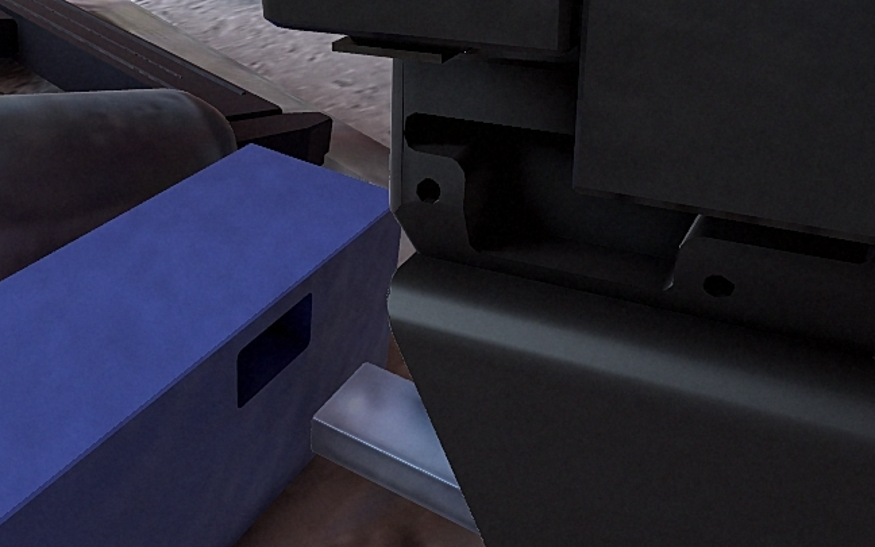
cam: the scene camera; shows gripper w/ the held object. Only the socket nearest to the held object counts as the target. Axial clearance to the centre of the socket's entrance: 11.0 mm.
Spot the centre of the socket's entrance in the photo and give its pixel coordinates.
(276, 348)
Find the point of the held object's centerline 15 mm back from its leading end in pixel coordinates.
(416, 441)
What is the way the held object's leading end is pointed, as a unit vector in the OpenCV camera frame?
[-0.86, -0.34, 0.38]
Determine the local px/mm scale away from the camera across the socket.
2.7
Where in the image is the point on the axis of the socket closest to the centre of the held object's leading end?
(333, 374)
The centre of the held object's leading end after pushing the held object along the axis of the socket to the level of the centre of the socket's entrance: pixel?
(282, 378)
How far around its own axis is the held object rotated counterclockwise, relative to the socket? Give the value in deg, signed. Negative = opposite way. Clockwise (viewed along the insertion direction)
1
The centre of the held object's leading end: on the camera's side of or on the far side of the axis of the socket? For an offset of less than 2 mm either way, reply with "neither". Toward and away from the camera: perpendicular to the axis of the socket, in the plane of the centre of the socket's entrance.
Far side
